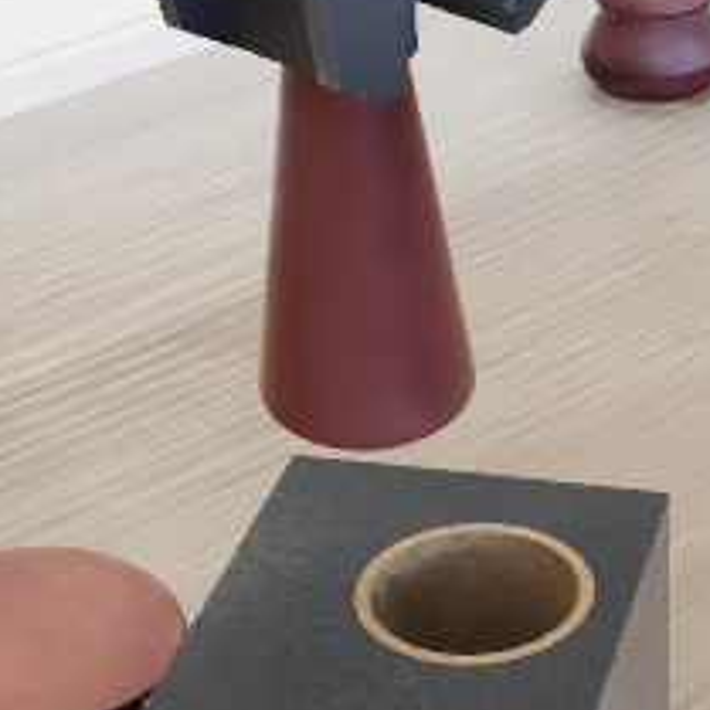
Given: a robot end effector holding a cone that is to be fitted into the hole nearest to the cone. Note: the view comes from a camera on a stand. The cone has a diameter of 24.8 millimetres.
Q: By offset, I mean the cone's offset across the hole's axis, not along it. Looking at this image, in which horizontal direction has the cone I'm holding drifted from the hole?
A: To the left.

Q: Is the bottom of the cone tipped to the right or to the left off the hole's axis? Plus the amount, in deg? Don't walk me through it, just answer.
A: 1 deg left

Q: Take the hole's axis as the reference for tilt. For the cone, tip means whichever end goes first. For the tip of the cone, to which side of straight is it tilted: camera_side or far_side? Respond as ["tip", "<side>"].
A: ["tip", "far_side"]

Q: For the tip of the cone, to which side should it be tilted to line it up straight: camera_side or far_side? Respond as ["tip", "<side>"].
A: ["tip", "camera_side"]

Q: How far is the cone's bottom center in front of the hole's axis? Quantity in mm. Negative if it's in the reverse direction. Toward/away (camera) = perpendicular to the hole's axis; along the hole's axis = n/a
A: -3

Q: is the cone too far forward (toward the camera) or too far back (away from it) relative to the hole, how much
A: too far back, 3 mm

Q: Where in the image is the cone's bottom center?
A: (367, 379)

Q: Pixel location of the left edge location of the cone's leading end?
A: (258, 385)

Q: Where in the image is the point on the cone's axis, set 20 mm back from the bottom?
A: (357, 237)

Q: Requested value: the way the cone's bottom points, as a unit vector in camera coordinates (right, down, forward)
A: [-0.02, 0.67, 0.74]

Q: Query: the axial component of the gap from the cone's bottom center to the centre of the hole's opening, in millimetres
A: 29

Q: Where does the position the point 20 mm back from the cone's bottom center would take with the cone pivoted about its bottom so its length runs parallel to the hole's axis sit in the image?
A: (352, 220)

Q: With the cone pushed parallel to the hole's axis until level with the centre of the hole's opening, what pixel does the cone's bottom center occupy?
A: (386, 582)
